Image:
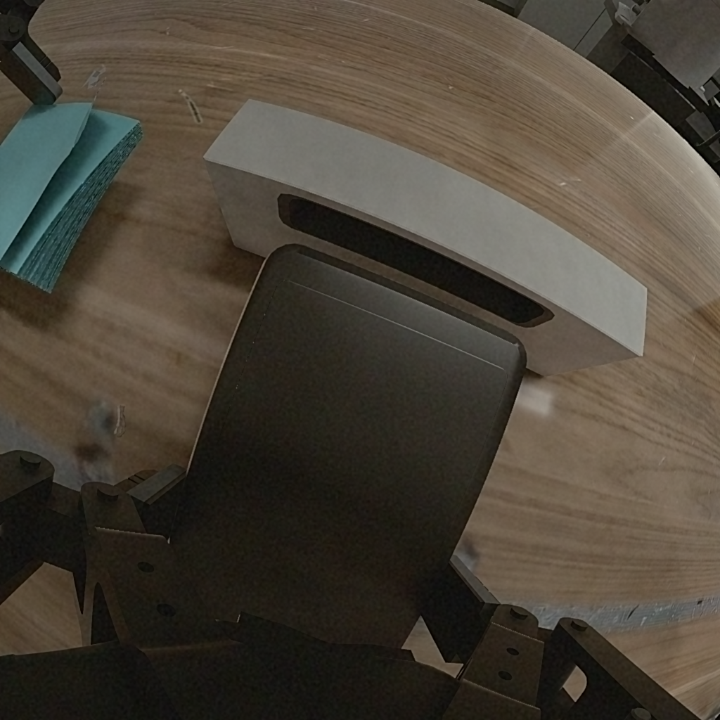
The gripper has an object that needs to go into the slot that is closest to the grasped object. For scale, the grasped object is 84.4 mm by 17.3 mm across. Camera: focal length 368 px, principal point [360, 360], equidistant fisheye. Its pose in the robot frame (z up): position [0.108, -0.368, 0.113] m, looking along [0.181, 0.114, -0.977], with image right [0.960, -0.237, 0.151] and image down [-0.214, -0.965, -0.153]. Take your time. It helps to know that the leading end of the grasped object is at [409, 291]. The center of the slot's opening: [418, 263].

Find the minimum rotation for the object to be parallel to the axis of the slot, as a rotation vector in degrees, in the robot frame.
[-6, 4, -1]
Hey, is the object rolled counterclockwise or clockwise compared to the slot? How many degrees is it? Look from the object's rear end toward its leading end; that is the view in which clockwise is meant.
Clockwise, 1°
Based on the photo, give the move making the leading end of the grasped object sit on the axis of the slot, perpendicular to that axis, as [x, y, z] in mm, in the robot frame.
[-0.2, 0.2, 0.2]
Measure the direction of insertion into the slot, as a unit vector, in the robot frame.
[0.57, 0.82, 0.00]
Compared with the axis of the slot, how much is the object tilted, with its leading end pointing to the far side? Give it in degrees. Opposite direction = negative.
-8
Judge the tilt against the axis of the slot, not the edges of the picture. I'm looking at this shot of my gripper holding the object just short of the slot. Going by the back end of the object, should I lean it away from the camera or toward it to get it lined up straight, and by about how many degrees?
Toward the camera, 8°
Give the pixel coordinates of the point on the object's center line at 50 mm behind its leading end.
[349, 450]
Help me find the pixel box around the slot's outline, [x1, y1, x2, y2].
[288, 194, 550, 325]
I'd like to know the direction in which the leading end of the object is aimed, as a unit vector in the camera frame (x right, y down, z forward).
[0.36, -0.93, 0.07]
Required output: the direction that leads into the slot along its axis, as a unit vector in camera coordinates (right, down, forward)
[0.35, -0.92, 0.20]
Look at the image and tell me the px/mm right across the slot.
3.3
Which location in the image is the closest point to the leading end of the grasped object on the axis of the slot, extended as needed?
[409, 290]
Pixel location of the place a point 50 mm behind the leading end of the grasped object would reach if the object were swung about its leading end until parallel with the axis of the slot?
[349, 453]
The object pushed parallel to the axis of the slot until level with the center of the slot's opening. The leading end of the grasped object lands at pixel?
[419, 263]
